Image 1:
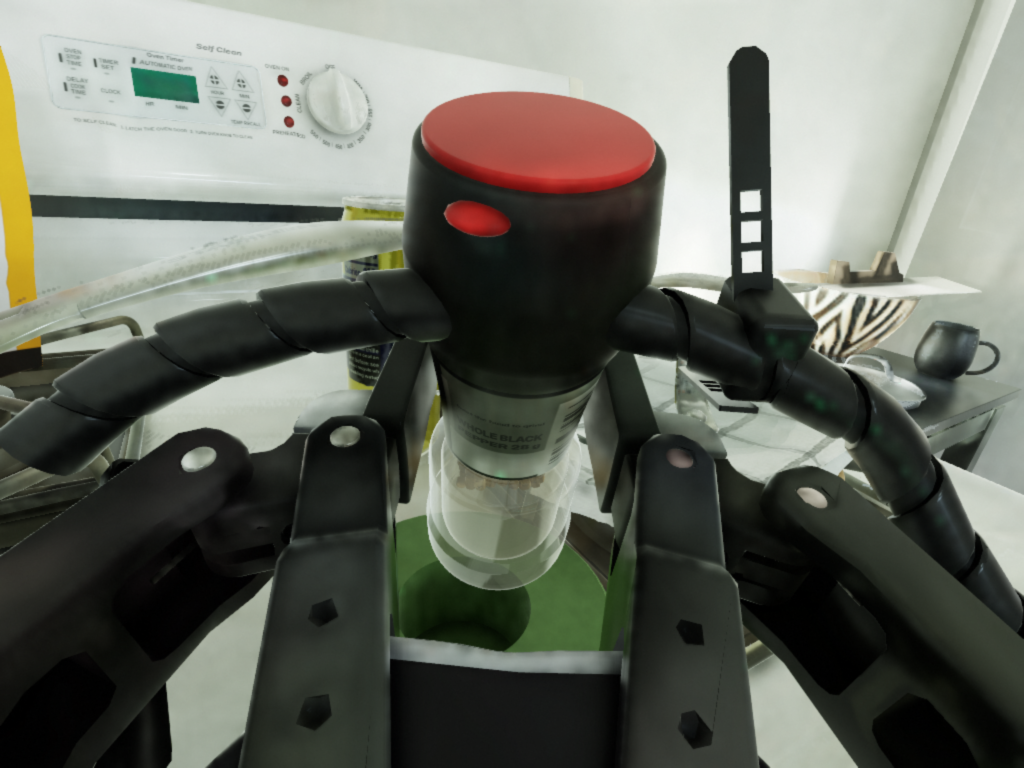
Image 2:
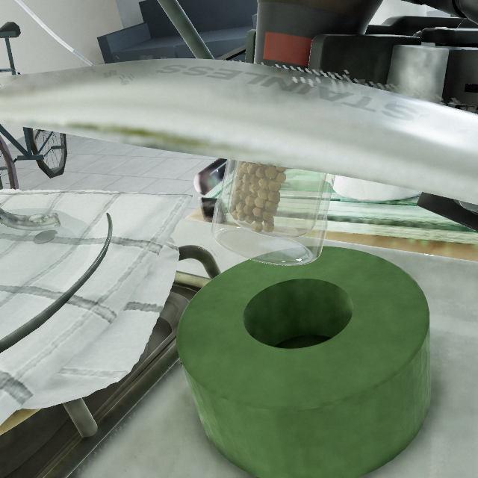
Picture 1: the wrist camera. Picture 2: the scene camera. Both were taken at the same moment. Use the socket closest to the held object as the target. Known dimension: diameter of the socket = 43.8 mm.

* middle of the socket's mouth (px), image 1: (464, 603)
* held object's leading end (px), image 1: (497, 525)
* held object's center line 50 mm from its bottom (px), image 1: (508, 426)
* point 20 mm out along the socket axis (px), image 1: (467, 554)
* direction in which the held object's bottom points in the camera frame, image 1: [-0.07, 0.68, 0.73]
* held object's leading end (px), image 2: (264, 245)
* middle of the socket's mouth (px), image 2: (296, 310)
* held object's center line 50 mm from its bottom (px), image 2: (292, 113)
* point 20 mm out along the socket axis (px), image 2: (289, 268)
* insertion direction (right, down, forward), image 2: [0.19, 0.86, 0.48]
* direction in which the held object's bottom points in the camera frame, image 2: [-0.18, 0.93, 0.31]
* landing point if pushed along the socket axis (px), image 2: (276, 304)
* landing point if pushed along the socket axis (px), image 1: (491, 594)

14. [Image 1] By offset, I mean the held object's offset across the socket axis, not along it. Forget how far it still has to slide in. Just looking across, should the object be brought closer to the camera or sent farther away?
closer

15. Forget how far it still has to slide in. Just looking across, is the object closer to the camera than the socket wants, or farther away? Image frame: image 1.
farther away

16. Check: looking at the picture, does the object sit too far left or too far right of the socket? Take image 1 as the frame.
Too far right

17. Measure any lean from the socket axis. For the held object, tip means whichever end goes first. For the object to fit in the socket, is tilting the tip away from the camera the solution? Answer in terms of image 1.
No

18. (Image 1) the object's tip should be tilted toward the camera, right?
yes
